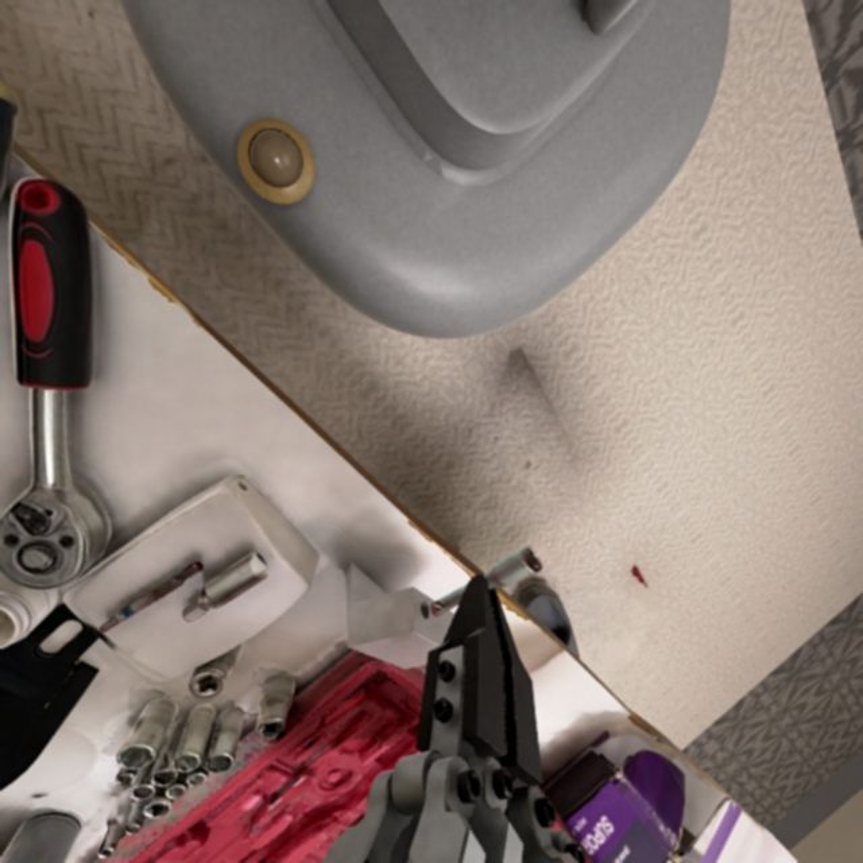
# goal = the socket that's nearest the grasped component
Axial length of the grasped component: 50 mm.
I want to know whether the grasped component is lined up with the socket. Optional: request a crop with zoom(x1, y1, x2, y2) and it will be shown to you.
zoom(380, 540, 520, 680)
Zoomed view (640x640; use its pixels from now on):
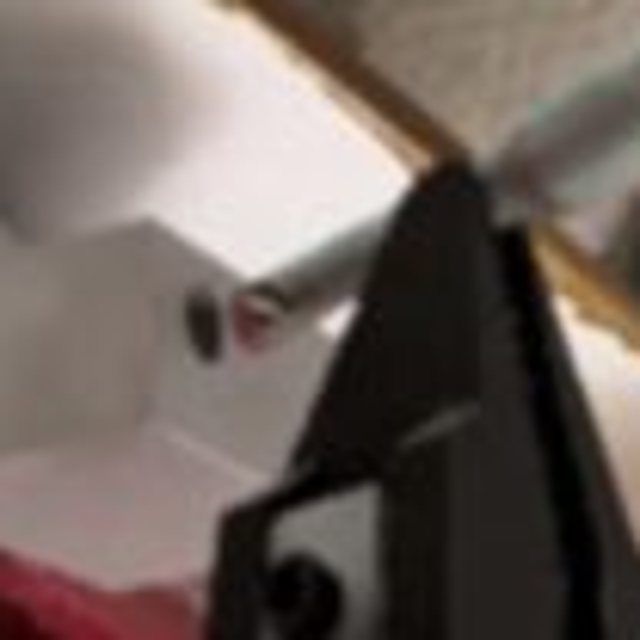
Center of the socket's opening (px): (204, 321)
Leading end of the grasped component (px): (241, 325)
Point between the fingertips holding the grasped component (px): (463, 168)
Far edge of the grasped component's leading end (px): (256, 321)
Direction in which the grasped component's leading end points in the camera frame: [-0.79, 0.54, 0.28]
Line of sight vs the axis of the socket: 62 degrees
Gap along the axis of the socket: 5.5 mm
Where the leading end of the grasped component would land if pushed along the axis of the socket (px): (189, 338)

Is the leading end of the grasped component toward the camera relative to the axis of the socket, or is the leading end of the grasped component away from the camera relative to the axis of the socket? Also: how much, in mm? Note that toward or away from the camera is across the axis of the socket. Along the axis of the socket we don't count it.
Toward, 3.5 mm

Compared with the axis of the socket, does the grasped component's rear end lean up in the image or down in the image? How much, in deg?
Up, 11 degrees

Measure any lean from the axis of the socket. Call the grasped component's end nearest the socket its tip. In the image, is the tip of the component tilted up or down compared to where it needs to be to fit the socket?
down
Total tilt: 11 degrees
